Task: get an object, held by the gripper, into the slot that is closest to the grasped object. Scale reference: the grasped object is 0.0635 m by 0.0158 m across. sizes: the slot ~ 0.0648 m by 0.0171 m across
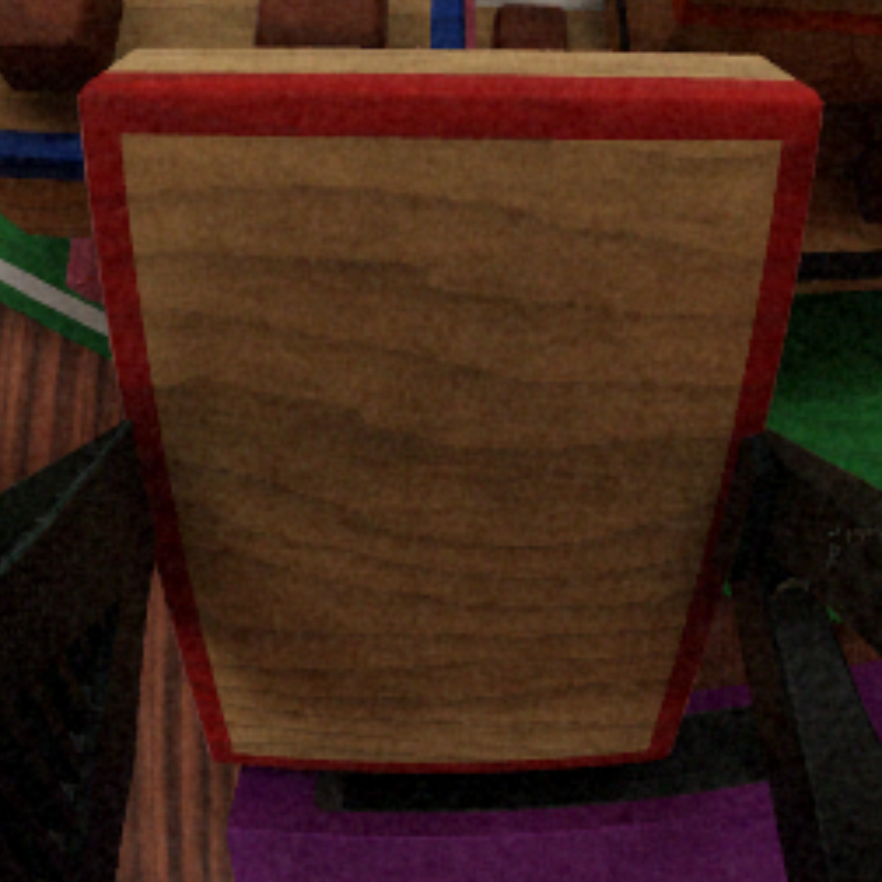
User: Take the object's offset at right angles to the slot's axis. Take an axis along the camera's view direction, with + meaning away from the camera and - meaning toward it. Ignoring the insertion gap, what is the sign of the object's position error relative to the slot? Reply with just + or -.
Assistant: +

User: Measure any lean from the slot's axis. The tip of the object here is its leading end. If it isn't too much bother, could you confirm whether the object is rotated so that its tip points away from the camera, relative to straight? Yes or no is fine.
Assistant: Yes

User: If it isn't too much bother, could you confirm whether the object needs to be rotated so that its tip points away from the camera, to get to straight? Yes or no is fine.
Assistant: No

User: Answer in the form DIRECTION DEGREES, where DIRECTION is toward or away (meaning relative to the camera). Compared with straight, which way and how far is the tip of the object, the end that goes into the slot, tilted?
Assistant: away 16

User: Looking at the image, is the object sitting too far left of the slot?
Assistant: Yes
